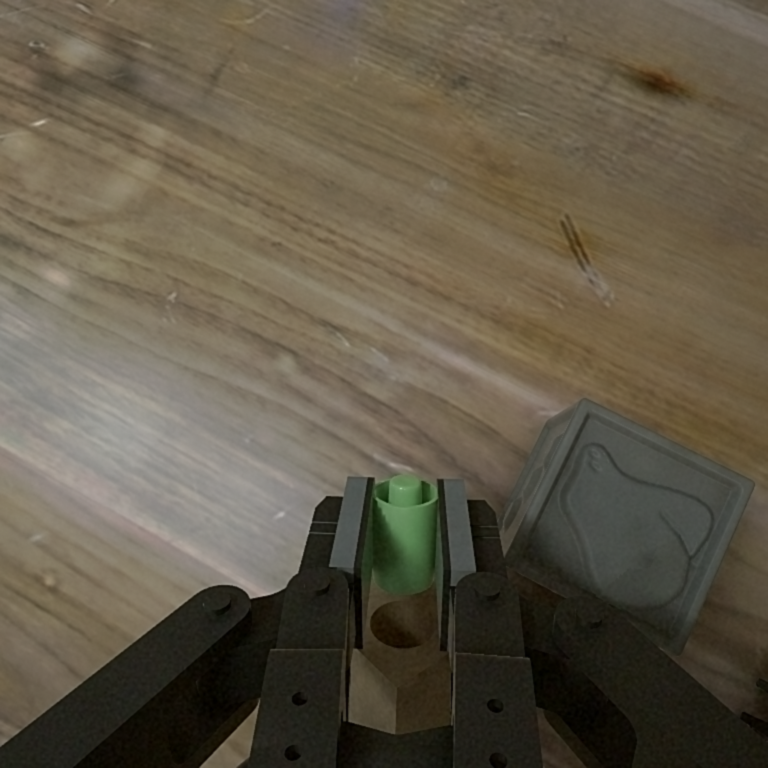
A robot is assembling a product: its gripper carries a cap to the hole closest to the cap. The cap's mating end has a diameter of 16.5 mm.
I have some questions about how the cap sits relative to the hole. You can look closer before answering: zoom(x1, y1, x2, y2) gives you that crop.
zoom(290, 440, 540, 690)
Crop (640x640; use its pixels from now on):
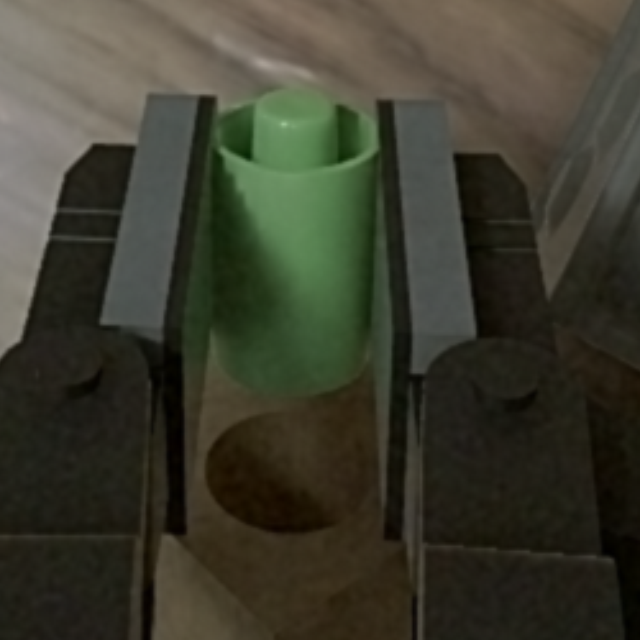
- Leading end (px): (290,351)
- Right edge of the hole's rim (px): (372,474)
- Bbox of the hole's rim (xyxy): [204, 411, 372, 533]
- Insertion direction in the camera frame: [-0.02, 0.91, 0.41]
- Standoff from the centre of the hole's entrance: 17 mm
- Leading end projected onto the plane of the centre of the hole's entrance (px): (285,481)
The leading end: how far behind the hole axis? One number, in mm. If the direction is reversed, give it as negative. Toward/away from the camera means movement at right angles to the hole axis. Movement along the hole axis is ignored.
-2
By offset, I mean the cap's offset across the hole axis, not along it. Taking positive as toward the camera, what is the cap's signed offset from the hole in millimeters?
+2 mm
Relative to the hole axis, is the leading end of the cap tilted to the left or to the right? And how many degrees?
Right, 0.7 deg
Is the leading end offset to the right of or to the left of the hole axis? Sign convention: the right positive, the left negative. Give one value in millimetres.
0
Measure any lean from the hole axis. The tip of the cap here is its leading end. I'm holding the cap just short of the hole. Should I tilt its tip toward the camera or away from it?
Away from the camera.
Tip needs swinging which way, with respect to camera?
Away from the camera.
